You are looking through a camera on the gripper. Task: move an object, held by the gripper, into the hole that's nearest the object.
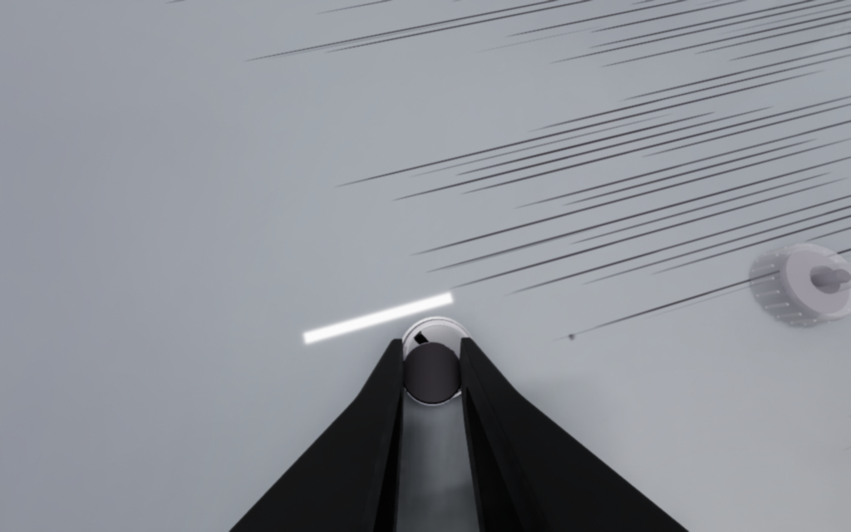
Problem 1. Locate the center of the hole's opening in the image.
x=439, y=356
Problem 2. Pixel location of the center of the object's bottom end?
x=431, y=374
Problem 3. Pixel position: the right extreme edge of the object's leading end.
x=462, y=373
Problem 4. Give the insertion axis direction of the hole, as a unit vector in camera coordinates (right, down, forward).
[-0.03, 0.27, 0.96]
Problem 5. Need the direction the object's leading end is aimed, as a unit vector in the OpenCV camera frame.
[-0.01, 0.56, 0.83]
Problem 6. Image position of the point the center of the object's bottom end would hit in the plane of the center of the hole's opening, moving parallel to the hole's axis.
x=431, y=373
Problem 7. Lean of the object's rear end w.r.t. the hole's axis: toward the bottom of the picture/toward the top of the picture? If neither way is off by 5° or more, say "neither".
Up
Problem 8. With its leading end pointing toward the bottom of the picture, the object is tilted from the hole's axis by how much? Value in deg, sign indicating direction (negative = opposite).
+18
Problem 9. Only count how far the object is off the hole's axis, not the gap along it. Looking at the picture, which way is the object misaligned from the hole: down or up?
Down
